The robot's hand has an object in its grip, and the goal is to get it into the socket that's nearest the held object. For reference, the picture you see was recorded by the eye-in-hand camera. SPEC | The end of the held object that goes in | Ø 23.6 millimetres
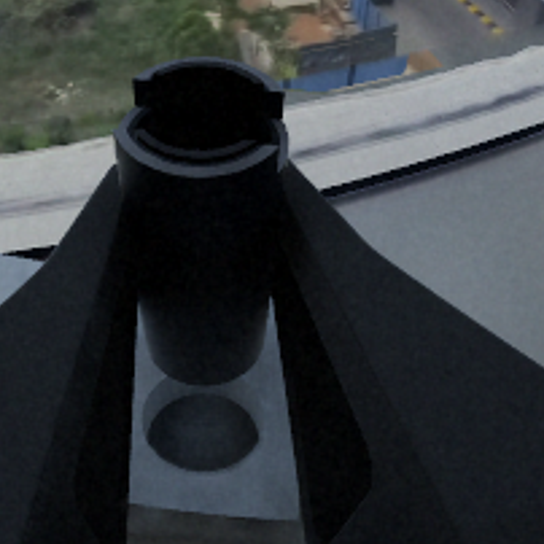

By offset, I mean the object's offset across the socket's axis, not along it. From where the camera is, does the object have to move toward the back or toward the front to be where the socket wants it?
front
